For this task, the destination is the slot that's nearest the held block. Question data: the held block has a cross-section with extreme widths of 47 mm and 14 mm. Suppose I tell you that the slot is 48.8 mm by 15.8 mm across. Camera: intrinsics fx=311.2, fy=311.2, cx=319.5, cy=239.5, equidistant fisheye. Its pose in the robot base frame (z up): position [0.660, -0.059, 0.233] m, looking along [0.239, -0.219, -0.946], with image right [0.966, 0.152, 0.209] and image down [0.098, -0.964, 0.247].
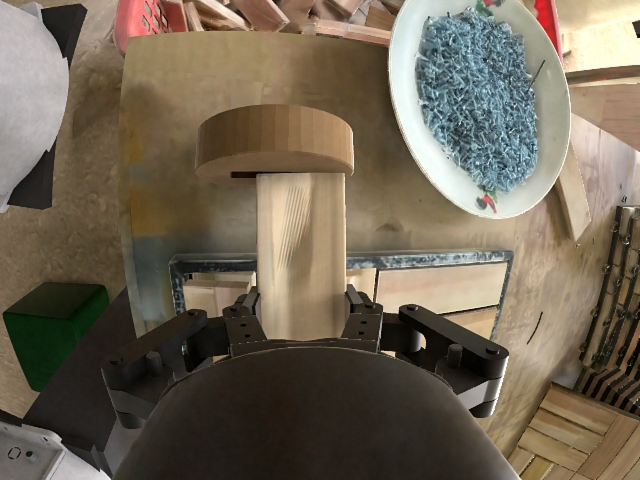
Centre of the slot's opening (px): (274, 175)
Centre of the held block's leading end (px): (300, 175)
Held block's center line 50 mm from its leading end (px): (301, 266)
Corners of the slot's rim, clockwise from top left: (228, 171), (321, 172), (315, 179), (230, 178)
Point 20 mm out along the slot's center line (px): (274, 211)
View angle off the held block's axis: 79°
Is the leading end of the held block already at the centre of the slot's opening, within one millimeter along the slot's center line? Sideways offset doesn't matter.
Yes
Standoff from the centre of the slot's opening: 0.2 mm
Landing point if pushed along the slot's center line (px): (300, 174)
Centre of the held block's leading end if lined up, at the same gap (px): (274, 175)
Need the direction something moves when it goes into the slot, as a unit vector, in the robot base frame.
[-0.11, 0.96, -0.27]
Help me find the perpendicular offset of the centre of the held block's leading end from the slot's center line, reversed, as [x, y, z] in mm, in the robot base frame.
[-13.9, -2.1, -2.0]
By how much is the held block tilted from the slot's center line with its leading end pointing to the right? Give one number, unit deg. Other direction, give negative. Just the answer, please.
0
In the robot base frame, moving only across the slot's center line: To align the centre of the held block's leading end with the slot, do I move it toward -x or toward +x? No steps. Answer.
-x
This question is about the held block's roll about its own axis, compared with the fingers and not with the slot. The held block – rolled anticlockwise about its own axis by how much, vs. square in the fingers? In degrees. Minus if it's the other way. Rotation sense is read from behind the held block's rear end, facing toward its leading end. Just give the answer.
1
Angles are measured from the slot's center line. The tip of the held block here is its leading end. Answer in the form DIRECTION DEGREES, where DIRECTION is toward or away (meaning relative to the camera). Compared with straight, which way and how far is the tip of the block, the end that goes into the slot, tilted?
toward 2
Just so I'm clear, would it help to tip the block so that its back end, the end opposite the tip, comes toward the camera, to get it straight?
Yes
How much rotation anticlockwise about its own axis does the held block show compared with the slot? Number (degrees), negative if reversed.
10
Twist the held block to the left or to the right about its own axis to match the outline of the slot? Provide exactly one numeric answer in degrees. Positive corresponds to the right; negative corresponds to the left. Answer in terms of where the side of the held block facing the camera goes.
10
